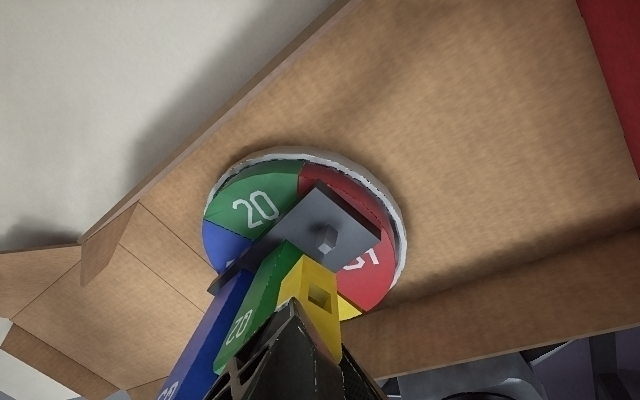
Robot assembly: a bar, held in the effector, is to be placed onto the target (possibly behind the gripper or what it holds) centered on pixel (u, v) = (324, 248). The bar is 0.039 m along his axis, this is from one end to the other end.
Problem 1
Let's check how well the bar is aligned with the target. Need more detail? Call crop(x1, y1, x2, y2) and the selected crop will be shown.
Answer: crop(200, 190, 380, 370)
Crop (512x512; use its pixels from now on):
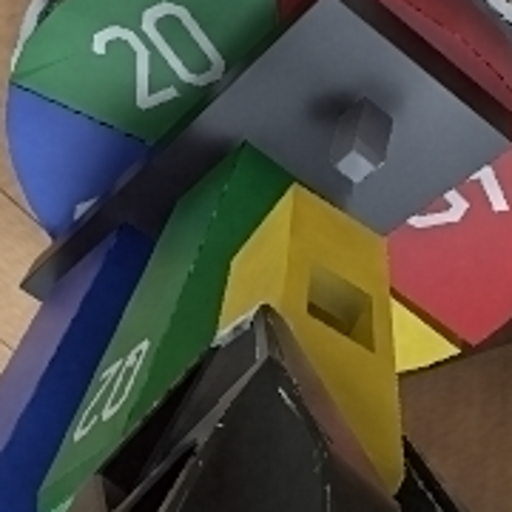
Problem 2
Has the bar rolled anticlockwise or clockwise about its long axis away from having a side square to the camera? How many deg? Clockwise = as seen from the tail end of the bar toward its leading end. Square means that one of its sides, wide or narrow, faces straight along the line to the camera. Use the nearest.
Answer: 32.0 deg clockwise
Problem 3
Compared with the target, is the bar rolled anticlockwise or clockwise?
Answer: anticlockwise
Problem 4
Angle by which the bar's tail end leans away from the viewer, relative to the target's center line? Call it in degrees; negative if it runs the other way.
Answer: -15.4
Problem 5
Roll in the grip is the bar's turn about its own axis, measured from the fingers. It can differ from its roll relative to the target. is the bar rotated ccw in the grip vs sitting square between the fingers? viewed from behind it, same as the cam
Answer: yes
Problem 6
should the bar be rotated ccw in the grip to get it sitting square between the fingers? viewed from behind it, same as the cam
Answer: no
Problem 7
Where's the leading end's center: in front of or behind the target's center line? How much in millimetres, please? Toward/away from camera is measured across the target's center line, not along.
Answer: 6.6 mm in front
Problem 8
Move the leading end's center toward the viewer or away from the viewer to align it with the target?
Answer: away
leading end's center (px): [308, 250]
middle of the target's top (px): [354, 167]
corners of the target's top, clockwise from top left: [328, 166], [352, 146], [381, 169], [356, 187]
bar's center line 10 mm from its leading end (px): [305, 300]
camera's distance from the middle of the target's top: 13.4 cm
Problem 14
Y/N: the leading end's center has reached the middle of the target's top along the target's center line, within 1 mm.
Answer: no
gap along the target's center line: 23.8 mm
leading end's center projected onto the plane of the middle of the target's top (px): [342, 129]
